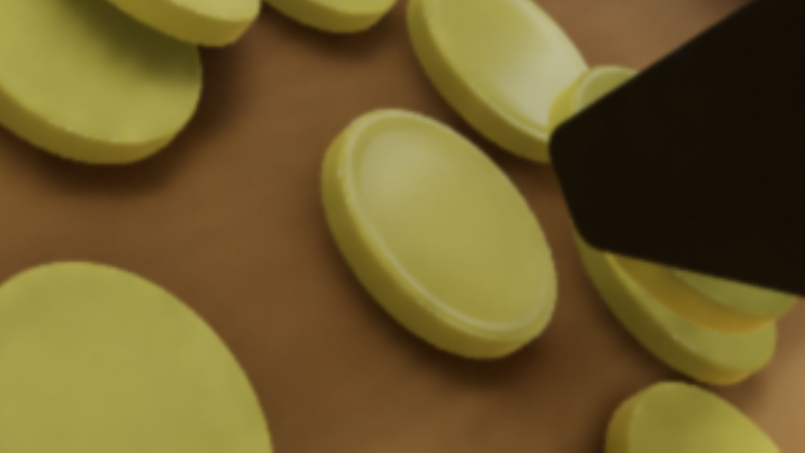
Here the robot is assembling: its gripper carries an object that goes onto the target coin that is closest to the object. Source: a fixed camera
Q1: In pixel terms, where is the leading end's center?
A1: x=660, y=204
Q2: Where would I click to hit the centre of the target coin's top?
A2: x=452, y=218
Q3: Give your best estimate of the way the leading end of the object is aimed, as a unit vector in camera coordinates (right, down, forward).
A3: [-0.49, 0.60, 0.63]
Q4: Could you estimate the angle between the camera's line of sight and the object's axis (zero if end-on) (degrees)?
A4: 63
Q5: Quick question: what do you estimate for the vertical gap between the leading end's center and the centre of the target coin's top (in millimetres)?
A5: 16.5
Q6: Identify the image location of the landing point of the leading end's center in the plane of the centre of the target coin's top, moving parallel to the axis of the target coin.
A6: x=541, y=287
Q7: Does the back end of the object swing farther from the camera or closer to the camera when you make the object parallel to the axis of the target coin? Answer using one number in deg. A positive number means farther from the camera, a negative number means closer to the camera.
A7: 0
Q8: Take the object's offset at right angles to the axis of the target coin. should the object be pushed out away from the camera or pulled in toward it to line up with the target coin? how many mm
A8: pulled in toward the camera, 4.9 mm
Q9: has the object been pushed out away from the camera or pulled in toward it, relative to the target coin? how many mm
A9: pushed out away from the camera, 4.9 mm
